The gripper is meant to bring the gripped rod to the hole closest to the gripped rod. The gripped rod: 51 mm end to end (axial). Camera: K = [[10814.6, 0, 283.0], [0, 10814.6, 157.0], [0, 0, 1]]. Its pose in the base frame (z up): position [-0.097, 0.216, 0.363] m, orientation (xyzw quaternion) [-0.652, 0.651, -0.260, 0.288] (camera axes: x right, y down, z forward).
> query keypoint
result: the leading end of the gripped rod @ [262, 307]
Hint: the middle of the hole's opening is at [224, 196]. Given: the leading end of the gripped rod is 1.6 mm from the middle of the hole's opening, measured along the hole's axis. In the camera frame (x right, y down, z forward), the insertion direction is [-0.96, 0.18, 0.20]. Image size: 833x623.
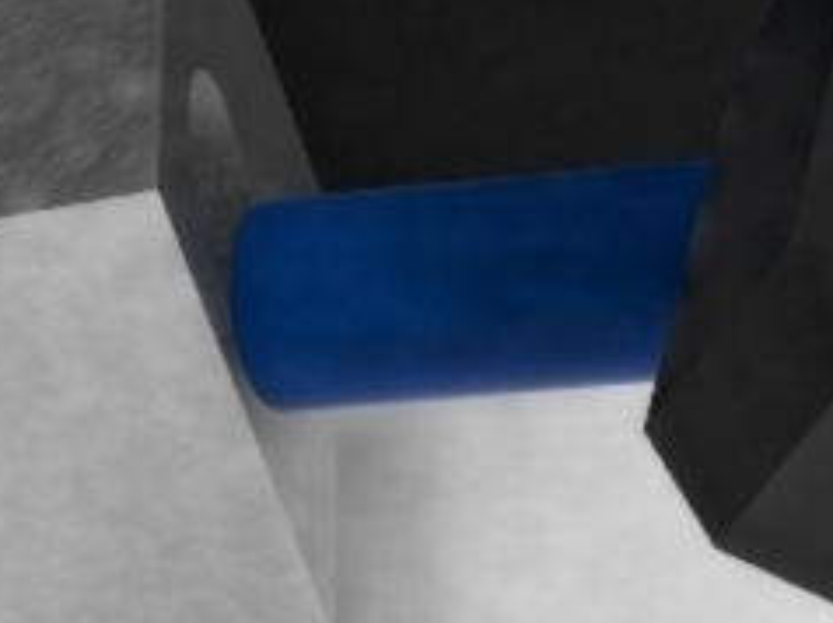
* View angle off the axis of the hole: 78°
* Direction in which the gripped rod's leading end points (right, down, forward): [-0.92, 0.08, 0.38]
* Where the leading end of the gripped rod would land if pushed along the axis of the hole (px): [239, 311]
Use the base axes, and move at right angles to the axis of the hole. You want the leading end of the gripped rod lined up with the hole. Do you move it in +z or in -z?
+z
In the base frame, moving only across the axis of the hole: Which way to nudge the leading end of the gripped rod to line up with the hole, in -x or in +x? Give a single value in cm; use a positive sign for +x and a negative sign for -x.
0.66
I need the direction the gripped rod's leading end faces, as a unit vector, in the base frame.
[0.20, 0.94, -0.29]
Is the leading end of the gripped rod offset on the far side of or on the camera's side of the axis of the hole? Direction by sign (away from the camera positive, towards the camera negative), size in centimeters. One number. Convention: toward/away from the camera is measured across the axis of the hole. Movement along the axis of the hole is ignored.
-0.18
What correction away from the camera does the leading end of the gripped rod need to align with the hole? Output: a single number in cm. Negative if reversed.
0.18
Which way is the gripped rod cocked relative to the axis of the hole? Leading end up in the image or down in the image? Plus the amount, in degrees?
Up, 5°
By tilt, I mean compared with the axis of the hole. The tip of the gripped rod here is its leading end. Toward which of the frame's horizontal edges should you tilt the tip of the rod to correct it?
Toward the bottom edge
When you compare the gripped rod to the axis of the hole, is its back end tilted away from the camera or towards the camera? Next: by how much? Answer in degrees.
Towards, 11°
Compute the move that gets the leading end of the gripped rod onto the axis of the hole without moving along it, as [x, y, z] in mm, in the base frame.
[6.6, 1.0, 4.3]
